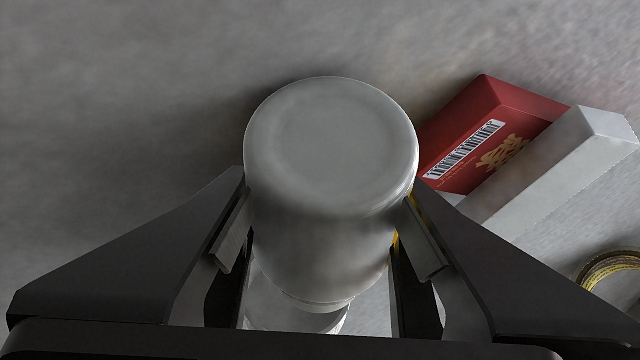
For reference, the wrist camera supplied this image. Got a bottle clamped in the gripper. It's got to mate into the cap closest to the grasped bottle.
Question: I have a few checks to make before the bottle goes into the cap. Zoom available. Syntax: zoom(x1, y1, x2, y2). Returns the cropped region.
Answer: zoom(190, 70, 480, 360)
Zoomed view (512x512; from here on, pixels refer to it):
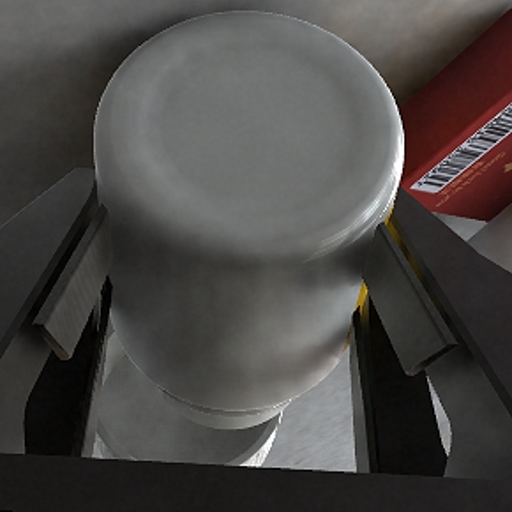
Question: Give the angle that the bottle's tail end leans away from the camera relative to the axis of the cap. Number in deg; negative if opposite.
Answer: 0.8
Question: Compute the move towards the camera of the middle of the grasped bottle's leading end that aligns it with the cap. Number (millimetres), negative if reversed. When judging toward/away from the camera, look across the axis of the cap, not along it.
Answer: 2
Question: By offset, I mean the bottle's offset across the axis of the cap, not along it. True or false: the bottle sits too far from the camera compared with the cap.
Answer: True
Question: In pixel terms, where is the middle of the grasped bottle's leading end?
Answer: (228, 355)
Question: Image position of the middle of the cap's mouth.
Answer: (185, 382)
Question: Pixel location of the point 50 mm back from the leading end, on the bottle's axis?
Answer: (245, 182)
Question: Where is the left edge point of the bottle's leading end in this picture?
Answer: (149, 349)
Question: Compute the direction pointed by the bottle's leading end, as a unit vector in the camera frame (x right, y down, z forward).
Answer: [-0.04, 0.54, 0.84]
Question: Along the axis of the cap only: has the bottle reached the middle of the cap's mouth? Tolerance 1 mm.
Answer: No
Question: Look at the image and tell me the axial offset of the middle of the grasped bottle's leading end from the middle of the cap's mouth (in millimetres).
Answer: 6 mm
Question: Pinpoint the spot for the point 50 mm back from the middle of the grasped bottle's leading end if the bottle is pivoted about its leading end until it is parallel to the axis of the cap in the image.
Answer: (246, 187)
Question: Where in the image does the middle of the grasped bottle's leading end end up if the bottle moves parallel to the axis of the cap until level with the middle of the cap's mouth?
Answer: (226, 371)
